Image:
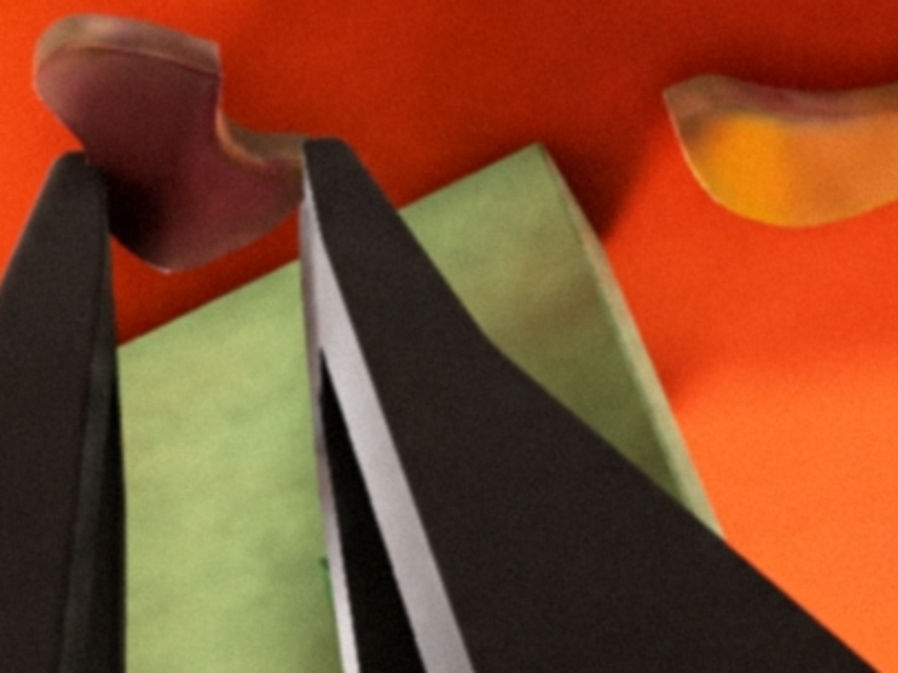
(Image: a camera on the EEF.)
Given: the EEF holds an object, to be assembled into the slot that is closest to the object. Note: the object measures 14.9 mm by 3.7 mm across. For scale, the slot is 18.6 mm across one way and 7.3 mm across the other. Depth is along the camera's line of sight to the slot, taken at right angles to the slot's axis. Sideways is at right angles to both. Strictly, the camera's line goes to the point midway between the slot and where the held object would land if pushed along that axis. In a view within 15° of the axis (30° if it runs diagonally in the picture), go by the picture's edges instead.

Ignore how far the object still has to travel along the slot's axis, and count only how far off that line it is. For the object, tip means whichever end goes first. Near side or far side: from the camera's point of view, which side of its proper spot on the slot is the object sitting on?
Far side
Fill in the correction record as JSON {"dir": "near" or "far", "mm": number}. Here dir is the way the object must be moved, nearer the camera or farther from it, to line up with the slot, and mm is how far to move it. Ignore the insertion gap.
{"dir": "near", "mm": 10.8}
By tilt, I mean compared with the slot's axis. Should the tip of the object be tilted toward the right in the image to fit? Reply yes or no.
no
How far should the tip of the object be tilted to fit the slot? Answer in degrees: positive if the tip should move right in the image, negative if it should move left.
-3°
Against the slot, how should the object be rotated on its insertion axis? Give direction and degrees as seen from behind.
Anticlockwise 4°
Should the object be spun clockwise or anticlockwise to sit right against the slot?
anticlockwise
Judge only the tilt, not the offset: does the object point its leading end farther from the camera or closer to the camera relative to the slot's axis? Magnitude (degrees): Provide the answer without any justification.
Closer, 10 degrees
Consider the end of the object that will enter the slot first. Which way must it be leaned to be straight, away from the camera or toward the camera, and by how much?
Away from the camera, 10°
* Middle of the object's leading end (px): (245, 230)
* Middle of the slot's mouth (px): (435, 548)
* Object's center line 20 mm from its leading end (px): (82, 42)
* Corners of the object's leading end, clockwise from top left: (171, 250), (315, 175), (320, 209), (174, 285)
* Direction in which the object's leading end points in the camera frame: [0.49, 0.60, 0.63]
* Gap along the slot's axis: 28.9 mm
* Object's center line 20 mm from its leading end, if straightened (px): (112, 58)
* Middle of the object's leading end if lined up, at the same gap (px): (276, 351)
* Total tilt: 10 degrees
